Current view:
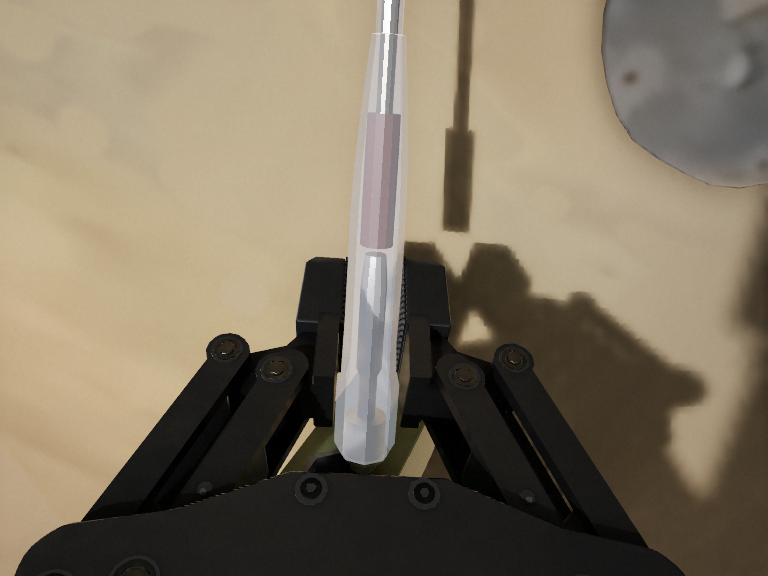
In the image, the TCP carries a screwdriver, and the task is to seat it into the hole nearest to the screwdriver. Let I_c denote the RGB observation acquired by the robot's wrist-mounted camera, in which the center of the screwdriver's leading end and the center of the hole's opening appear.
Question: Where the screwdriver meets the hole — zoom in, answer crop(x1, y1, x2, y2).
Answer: crop(240, 300, 480, 540)
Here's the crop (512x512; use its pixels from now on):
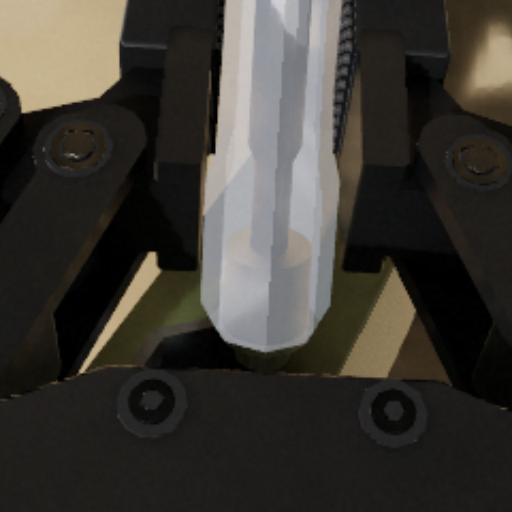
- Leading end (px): (262,358)
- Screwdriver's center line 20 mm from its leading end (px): (272,196)
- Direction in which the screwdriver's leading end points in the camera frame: [-0.06, 0.94, 0.32]
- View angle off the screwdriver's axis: 55 degrees
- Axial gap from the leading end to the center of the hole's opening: 1 mm
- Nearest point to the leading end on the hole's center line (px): (209,368)
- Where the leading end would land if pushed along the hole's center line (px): (261,364)

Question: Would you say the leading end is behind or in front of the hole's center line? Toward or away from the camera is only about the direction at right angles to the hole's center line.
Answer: Behind

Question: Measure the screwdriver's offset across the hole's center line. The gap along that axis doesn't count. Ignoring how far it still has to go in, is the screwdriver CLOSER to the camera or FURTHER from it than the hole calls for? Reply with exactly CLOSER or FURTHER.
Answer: FURTHER

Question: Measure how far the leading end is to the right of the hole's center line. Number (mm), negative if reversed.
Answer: 6

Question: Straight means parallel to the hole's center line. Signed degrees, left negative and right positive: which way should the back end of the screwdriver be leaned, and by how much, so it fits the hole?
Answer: +3°

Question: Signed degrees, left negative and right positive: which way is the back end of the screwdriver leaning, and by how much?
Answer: -3°

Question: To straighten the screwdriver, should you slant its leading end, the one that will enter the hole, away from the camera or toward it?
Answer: away

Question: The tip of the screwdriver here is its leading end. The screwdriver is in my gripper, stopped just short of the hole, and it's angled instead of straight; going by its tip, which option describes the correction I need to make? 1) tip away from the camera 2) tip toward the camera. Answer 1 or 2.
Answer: 1
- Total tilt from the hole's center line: 8 degrees
